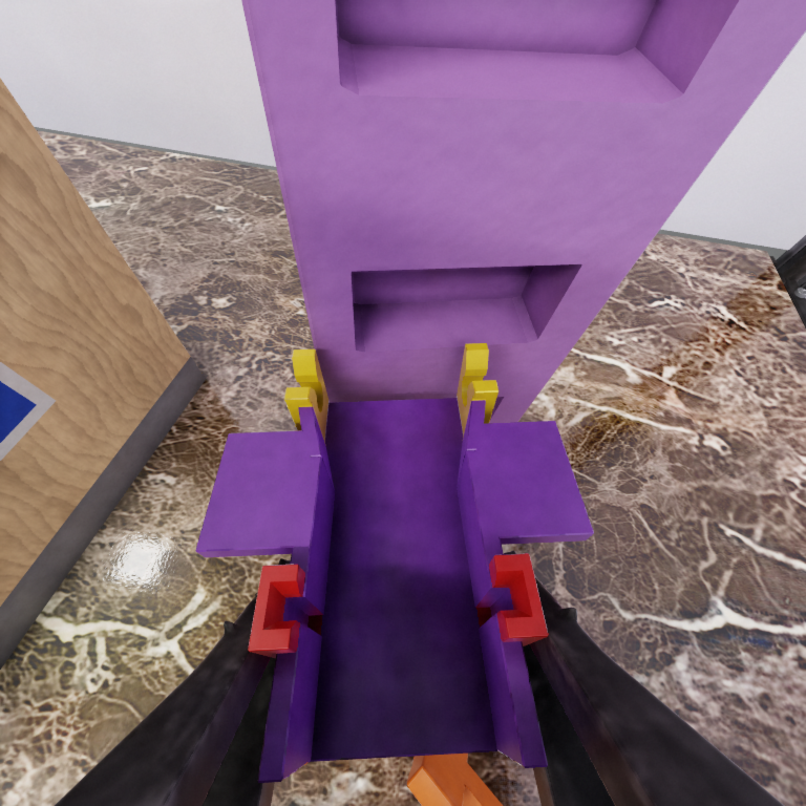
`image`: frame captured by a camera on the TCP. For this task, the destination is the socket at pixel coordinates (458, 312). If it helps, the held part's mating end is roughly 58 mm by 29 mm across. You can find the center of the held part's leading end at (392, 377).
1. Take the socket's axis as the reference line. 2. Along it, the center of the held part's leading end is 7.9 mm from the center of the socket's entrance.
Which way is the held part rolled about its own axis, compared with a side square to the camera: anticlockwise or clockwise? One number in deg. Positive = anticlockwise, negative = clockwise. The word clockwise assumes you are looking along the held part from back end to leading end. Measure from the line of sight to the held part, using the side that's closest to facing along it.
1
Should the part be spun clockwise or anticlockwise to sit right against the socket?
clockwise
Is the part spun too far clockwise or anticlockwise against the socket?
anticlockwise
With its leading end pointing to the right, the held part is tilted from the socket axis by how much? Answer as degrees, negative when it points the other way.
3
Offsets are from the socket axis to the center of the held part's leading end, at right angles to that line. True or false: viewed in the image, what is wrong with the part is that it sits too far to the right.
False
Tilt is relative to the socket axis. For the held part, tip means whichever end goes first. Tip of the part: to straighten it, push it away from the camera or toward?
Toward
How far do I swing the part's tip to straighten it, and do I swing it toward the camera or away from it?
9°, toward the camera
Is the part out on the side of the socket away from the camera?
Yes
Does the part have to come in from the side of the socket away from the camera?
Yes
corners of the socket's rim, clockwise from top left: (350, 271), (582, 264), (536, 342), (355, 352)
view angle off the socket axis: 50°
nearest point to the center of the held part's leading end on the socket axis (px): (464, 333)
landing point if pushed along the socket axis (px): (389, 358)
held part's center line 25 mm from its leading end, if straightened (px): (401, 447)
